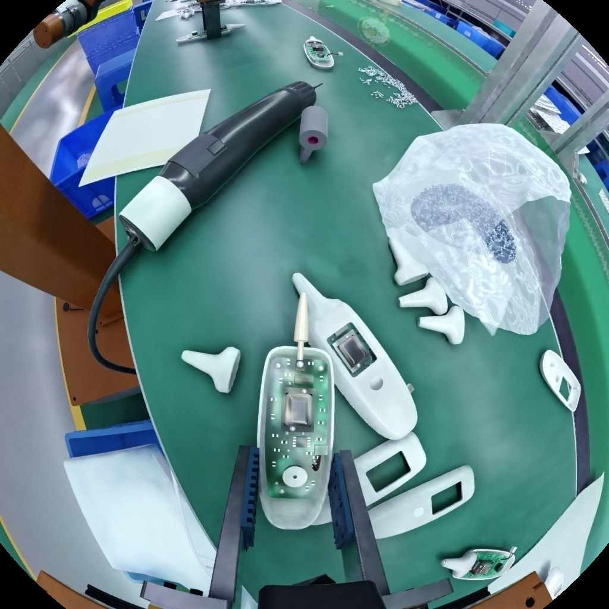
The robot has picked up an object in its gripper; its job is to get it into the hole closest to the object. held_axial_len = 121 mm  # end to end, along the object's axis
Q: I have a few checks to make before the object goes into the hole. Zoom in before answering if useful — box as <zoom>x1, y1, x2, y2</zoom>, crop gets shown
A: <zoom>120, 60, 430, 370</zoom>
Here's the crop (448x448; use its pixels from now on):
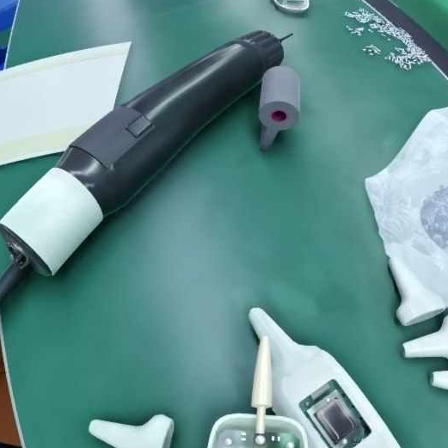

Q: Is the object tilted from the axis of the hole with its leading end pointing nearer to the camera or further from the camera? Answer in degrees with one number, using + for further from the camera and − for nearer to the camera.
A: 5

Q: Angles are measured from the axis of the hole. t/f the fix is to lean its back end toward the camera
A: false

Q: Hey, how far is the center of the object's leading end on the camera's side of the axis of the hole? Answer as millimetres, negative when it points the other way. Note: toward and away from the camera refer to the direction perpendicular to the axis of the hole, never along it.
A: 4

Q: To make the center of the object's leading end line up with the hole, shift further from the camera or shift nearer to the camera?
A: further

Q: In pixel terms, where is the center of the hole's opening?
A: [279, 116]

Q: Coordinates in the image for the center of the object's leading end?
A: [264, 337]

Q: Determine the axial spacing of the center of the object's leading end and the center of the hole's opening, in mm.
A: 118

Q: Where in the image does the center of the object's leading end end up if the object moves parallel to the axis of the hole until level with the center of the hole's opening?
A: [278, 111]
